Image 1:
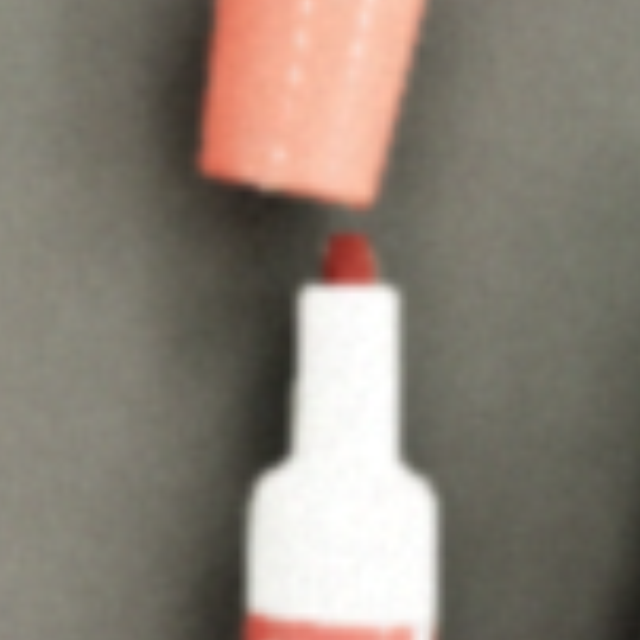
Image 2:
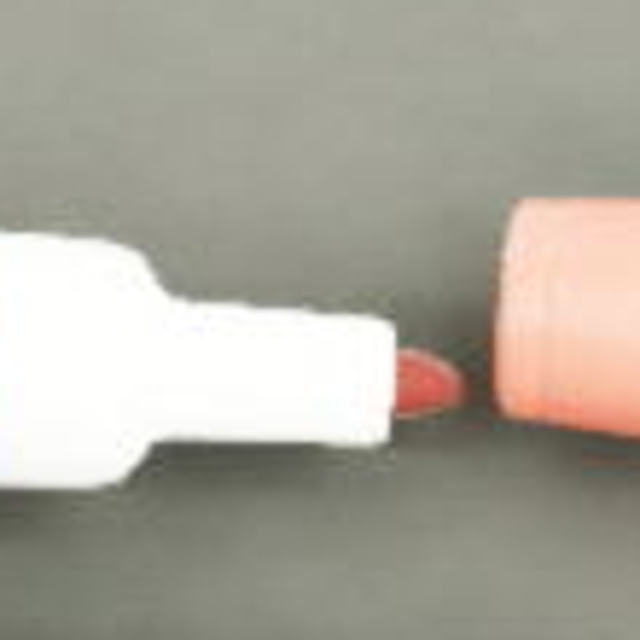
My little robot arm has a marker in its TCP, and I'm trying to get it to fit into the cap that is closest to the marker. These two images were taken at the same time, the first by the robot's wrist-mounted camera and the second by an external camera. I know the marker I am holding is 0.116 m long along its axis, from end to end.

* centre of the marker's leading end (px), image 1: x=348, y=233
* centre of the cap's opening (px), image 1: x=285, y=189
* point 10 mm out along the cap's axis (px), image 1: x=265, y=296
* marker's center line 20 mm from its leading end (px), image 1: x=345, y=449
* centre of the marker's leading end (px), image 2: x=460, y=387
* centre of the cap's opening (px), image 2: x=510, y=307
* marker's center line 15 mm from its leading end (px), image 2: x=247, y=373
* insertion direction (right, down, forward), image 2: [0.99, 0.07, -0.09]
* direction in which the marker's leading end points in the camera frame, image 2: [0.99, 0.07, 0.12]
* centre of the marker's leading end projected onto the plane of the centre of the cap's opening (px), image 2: x=498, y=390
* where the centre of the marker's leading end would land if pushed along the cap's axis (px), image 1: x=354, y=204
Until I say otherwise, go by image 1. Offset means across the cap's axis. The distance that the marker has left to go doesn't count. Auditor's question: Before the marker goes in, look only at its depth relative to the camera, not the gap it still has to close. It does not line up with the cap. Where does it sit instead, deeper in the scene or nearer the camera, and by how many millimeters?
Deeper in the scene, 2.7 mm
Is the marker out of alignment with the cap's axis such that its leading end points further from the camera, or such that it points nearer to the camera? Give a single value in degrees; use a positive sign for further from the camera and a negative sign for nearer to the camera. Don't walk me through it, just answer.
7
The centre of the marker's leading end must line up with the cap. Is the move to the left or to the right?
left
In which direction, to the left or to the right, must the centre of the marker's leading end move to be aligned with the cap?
left
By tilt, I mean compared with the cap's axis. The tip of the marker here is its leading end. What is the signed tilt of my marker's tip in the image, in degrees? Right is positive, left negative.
-10°
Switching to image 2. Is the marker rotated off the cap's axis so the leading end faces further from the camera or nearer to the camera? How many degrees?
12° further
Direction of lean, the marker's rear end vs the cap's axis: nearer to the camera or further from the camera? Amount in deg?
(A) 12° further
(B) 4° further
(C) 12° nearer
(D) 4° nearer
C
